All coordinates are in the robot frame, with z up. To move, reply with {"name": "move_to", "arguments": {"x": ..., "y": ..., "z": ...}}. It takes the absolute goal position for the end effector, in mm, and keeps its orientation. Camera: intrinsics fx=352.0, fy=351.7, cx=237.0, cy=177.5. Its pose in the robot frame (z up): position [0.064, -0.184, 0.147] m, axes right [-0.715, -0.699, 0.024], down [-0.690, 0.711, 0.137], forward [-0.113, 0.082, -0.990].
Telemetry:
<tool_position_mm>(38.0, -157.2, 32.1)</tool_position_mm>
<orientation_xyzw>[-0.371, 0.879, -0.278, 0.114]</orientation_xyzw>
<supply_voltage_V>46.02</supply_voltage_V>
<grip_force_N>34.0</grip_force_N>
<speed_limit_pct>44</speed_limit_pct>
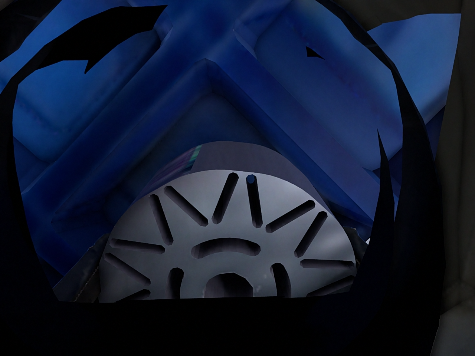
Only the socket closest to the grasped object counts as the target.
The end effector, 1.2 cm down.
{"name": "move_to", "arguments": {"x": 38.0, "y": -157.2, "z": 20.1}}
